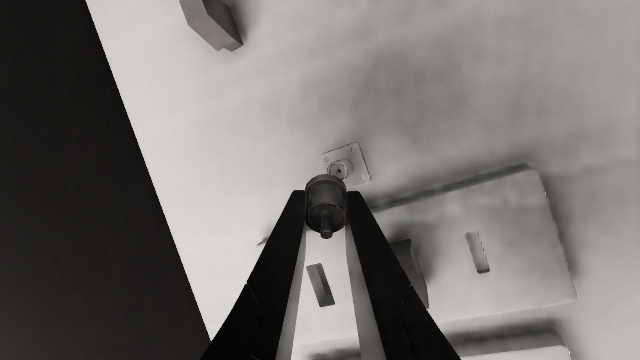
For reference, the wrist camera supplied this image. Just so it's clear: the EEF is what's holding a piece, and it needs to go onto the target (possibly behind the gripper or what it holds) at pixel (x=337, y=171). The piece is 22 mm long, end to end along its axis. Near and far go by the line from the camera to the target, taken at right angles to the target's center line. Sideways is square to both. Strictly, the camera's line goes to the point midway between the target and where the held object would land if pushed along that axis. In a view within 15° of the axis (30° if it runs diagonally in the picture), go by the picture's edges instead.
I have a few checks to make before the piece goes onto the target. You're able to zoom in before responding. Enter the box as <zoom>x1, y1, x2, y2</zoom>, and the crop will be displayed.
<zoom>260, 150, 380, 270</zoom>
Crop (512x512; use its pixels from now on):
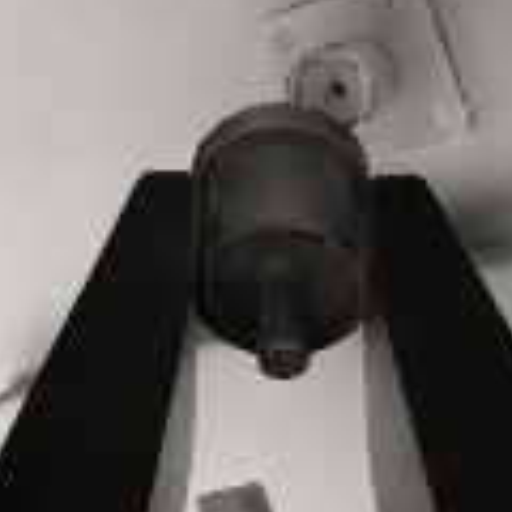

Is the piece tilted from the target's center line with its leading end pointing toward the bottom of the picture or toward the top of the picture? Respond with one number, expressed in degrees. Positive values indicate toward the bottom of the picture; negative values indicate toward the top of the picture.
-31

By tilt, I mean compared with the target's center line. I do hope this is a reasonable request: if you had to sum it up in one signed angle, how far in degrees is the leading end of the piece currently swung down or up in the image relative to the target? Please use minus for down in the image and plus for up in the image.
+31°

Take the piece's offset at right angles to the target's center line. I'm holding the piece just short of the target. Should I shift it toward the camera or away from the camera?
I should shift it toward the camera.

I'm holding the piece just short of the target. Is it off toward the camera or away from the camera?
It's off away from the camera.

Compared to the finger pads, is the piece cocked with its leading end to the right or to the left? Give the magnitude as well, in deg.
1 degree right
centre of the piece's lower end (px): (280, 173)
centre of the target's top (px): (328, 93)
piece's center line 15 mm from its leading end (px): (282, 294)
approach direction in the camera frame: [0.28, -0.14, 0.95]
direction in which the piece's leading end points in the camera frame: [0.00, -0.57, 0.82]

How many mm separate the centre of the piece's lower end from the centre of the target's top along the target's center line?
Can't tell exactly when looking along the axis: about 5 to 18 mm. A look from the side would help.
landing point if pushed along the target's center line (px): (310, 153)
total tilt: 31 degrees
